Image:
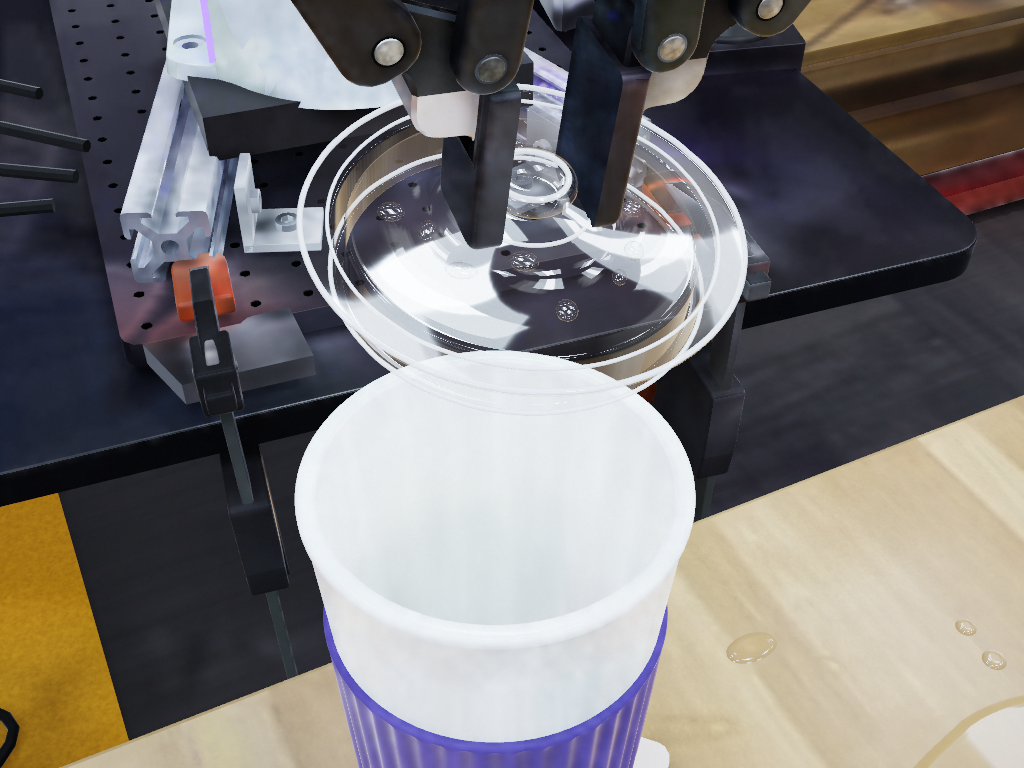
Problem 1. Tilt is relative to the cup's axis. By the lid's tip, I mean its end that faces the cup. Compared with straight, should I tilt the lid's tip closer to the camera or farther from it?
Closer to the camera.
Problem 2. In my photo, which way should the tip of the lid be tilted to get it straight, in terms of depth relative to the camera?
Toward the camera
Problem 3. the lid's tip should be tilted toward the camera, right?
yes
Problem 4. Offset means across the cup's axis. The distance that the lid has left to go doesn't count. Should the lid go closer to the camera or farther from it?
Closer
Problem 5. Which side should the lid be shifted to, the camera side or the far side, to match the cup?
The camera side, 25 mm.
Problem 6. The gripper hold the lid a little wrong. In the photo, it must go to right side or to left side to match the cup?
Left side
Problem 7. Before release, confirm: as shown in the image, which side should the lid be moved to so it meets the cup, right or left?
Left
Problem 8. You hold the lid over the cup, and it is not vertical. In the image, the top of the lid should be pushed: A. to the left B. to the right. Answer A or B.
A
